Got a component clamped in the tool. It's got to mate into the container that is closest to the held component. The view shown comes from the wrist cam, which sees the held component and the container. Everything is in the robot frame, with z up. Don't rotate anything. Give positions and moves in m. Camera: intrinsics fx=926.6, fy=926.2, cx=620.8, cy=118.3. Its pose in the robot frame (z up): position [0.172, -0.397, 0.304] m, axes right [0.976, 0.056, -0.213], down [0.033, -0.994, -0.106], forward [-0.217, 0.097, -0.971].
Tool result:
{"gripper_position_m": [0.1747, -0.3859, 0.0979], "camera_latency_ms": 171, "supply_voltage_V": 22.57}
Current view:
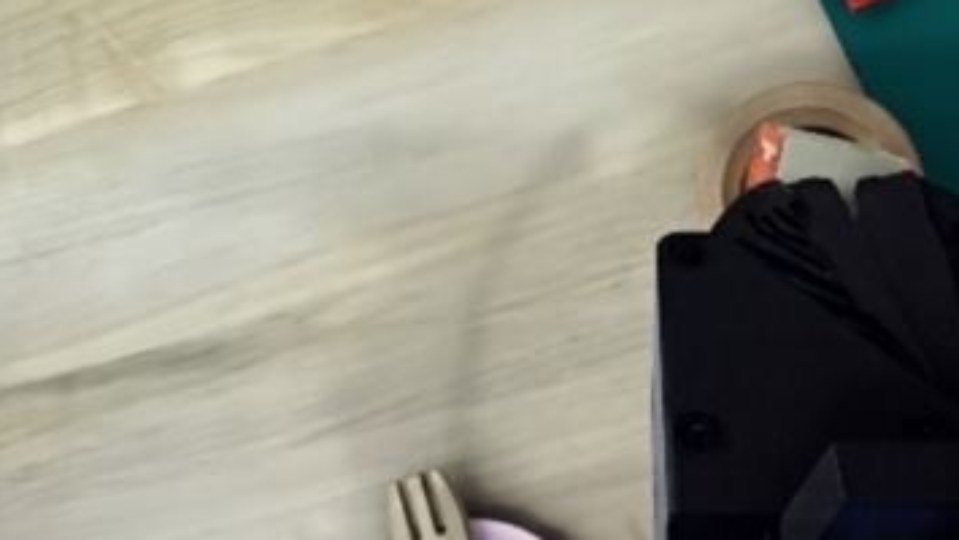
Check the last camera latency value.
171 ms

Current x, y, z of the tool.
[0.1747, -0.3859, 0.0979]

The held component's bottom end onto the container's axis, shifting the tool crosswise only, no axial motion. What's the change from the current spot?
[0.0001, 0.0000, 0.0000]
